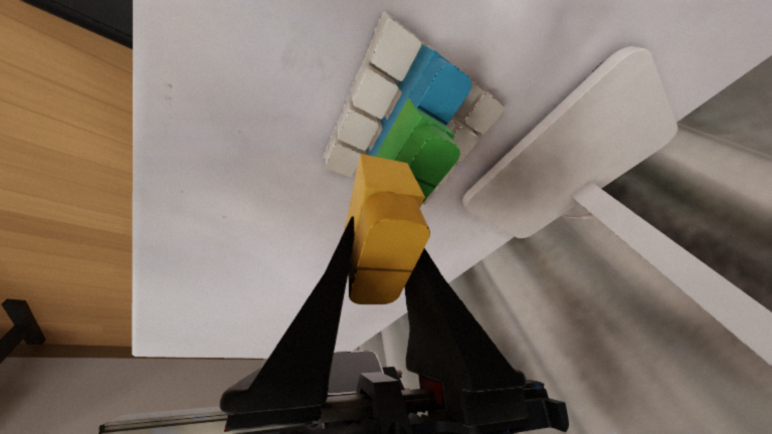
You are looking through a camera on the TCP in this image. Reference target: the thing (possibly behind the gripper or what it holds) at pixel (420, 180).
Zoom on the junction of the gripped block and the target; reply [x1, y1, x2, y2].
[280, 40, 560, 320]
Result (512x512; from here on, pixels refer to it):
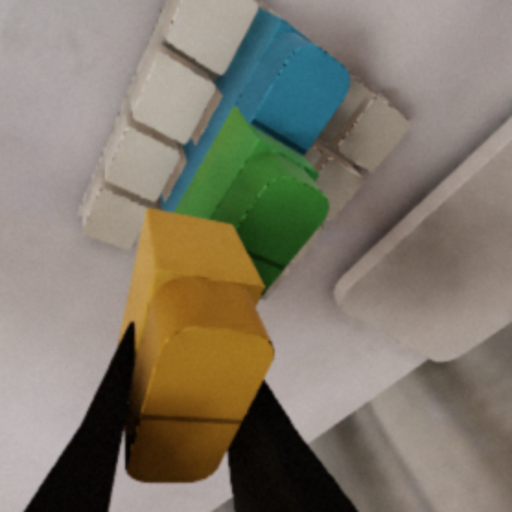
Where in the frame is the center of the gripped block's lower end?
[169, 294]
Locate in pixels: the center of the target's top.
[256, 256]
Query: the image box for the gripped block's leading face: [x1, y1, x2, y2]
[115, 207, 234, 359]
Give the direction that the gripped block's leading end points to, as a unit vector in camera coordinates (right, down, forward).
[-0.15, -0.62, 0.77]
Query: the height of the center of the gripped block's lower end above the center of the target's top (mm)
3 mm
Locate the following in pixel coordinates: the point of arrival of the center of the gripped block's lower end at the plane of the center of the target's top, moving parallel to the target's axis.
[168, 288]
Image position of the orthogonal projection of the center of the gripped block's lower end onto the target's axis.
[259, 262]
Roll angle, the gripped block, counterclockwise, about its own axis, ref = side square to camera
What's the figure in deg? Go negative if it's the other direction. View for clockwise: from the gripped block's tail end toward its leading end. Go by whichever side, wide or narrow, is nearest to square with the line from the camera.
-22
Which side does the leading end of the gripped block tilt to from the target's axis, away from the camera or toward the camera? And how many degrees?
away, 6°
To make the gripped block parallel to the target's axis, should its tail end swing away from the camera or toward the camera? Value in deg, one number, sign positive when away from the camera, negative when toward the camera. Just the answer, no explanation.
6
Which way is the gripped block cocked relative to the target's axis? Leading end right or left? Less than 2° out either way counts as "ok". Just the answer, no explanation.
ok
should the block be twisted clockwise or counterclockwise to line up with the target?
clockwise
